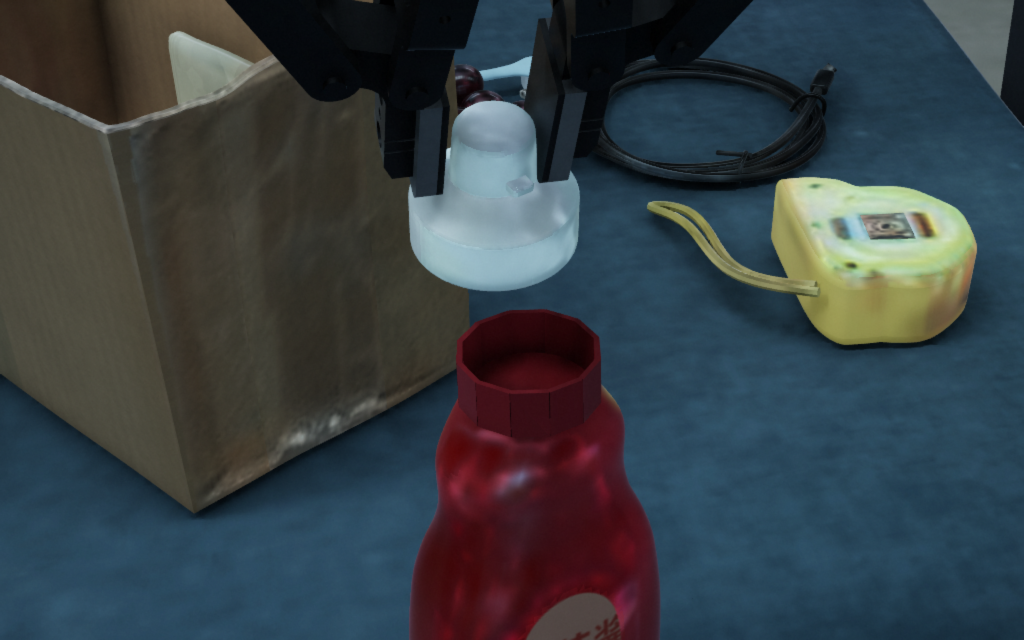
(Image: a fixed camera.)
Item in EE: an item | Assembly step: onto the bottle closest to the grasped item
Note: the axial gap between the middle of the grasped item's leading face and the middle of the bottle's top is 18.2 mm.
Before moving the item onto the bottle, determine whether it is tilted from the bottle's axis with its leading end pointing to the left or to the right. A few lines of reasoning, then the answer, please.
Leading end at (494, 236)
30 mm back along its center line: (493, 140)
If it were straight, that would be at (490, 130)
The difference has a component of 3.3 px to the right
At about 4.18 px/mm, that's 3.3 / 4.18 = 0.8 mm
Its top leans asin(0.8 / 30) = 2° that way, so its leading end points to the left
=> left
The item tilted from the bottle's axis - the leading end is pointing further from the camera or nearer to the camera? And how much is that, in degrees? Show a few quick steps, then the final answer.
If it were straight, the item would be seen about 57° from end-on
It's seen about 49° from end-on
Its top leans 57 - 49 = 8° nearer to the camera, so its leading end points further from the camera
=> further, 8°
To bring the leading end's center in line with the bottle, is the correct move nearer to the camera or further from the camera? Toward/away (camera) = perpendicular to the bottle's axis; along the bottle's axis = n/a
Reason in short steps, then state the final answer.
Leading end at (494, 236), bottle at (528, 349)
Gap along the axis ≈ 18.2 mm
Pushed straight on, it lands at (496, 296)
Its miss has a component of 54.5 px further from the camera
Scale that way ≈ 2.31 px/mm
Offset = 54.5 / 2.31 = 23.6 mm
=> nearer
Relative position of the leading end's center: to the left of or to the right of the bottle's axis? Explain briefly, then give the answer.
Leading end at (494, 236), bottle at (528, 349)
Gap along the axis ≈ 18.2 mm
Pushed straight on, it lands at (496, 296)
Its miss has a component of 30.2 px to the left
Scale that way ≈ 4.0 px/mm
Offset = 30.2 / 4.0 = 7.6 mm
=> left
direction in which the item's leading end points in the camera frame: [0.00, 0.73, 0.69]
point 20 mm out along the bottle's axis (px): (526, 282)
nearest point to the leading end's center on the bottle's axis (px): (526, 288)
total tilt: 8°
